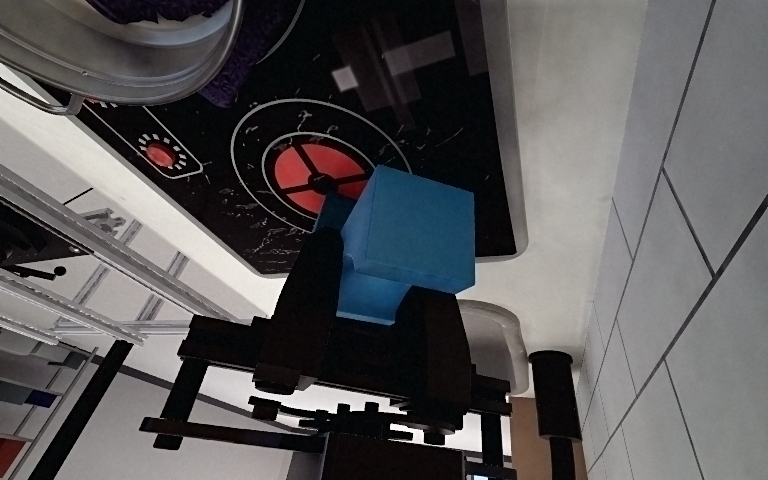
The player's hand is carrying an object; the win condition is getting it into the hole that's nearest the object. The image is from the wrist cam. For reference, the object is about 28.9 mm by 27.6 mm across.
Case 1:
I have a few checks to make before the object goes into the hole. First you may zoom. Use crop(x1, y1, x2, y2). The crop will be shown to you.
crop(220, 150, 500, 430)
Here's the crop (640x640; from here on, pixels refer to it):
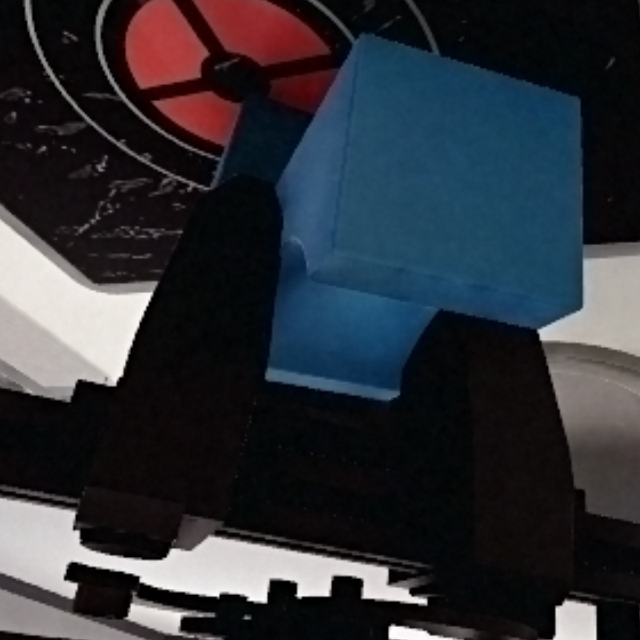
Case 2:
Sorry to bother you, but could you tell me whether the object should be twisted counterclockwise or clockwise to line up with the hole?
Clockwise
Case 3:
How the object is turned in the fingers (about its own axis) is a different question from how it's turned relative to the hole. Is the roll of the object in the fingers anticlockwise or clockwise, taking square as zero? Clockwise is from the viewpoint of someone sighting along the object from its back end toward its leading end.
anticlockwise
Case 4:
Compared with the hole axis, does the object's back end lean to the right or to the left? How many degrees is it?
left, 1°
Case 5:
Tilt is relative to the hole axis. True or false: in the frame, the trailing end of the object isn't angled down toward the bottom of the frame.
False
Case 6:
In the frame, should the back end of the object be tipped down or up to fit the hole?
up
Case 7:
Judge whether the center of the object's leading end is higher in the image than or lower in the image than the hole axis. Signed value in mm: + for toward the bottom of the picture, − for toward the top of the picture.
2
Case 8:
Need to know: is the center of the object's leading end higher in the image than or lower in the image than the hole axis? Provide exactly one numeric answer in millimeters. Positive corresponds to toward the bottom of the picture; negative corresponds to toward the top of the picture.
2
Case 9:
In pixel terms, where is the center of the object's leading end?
(319, 311)
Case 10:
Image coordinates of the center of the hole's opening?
(313, 319)
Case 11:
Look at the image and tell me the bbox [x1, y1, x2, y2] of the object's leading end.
[226, 223, 401, 402]
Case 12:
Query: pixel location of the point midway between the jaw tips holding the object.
(361, 230)
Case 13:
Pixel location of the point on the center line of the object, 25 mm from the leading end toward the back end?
(364, 268)
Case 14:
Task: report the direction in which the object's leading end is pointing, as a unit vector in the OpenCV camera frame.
[-0.33, 0.38, 0.86]
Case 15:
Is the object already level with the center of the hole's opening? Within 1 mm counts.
no
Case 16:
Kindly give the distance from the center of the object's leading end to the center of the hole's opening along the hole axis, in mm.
7 mm
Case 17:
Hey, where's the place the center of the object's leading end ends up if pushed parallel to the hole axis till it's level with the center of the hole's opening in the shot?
(307, 327)
